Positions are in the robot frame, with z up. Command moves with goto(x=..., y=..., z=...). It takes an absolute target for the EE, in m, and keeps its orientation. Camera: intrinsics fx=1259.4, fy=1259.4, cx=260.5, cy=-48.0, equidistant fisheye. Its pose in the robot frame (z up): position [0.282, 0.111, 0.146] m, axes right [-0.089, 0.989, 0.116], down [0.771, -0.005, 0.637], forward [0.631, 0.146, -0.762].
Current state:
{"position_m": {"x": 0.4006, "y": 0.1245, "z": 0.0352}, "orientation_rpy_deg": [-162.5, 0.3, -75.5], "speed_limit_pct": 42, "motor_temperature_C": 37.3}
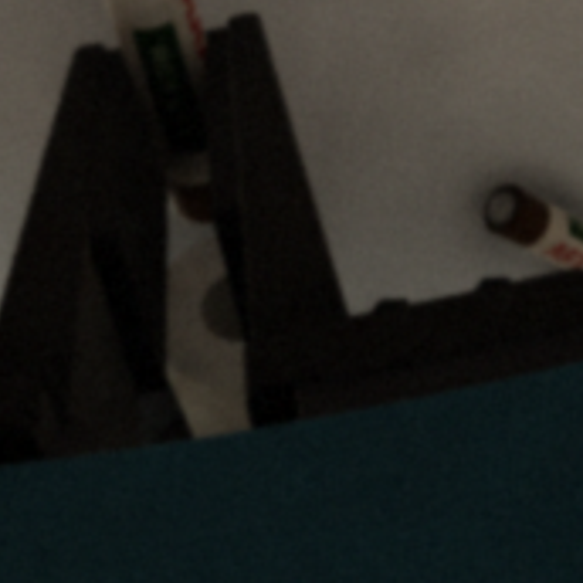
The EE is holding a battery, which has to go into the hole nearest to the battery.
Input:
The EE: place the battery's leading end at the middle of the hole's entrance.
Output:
goto(x=0.4262, y=0.1308, z=0.0353)
